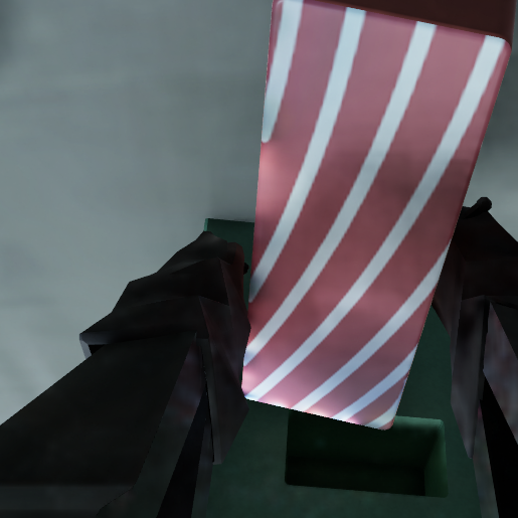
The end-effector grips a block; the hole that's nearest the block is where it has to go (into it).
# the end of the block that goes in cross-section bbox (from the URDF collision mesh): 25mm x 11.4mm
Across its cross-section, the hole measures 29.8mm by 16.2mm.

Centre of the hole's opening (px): x=366, y=451
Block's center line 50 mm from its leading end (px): x=364, y=167
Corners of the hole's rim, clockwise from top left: x=288, y=406, x=443, y=419, x=448, y=498, x=284, y=484
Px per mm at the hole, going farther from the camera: 4.7
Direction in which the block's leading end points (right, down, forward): [-0.09, 0.64, 0.76]
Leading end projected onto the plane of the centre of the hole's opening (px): x=308, y=450
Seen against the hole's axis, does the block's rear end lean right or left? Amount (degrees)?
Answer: 0°
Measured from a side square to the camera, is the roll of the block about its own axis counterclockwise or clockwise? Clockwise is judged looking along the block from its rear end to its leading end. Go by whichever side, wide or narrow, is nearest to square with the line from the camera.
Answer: Clockwise
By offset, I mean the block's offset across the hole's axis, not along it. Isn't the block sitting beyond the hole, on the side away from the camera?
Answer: No
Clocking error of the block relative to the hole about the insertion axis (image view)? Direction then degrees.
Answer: CW 9 deg
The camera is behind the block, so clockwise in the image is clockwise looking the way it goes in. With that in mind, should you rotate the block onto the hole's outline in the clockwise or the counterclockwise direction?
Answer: Rotate it in the counterclockwise direction.
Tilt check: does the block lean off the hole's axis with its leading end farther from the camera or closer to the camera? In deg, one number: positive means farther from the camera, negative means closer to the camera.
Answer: -1
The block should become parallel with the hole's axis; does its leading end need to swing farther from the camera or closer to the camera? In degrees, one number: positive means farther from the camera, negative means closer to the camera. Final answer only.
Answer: 1
